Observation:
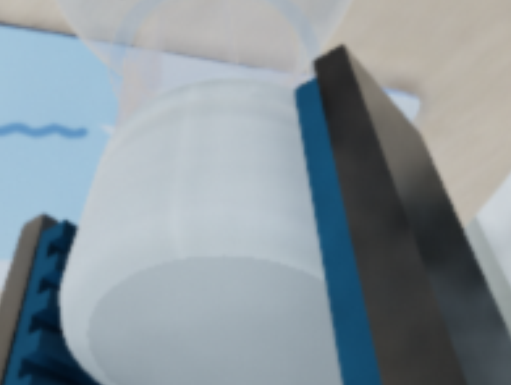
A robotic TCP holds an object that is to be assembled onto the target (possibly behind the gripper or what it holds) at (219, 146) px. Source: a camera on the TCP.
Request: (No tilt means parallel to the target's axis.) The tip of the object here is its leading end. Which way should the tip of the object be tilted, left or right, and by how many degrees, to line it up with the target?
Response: Left, 6 degrees
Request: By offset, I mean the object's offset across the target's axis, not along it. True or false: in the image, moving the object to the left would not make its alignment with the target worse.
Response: True
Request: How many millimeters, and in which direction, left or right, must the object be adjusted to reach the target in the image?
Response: 1.8 mm, left
